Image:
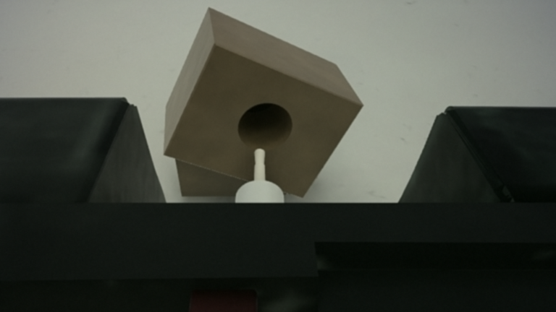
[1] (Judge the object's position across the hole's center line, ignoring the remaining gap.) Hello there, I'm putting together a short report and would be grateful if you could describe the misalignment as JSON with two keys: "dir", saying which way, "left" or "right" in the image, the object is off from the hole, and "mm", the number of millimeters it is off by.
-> {"dir": "left", "mm": 4}
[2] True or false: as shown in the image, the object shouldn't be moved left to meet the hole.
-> True
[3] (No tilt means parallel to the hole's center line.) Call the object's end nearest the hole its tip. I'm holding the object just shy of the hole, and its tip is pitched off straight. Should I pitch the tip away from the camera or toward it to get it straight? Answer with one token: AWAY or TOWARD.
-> AWAY
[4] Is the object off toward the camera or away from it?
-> away
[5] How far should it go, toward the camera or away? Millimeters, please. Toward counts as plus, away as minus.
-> +8 mm
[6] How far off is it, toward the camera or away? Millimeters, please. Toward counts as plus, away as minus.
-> -8 mm
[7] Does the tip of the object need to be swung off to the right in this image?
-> No.
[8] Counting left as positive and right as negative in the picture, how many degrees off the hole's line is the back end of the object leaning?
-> 8.5°
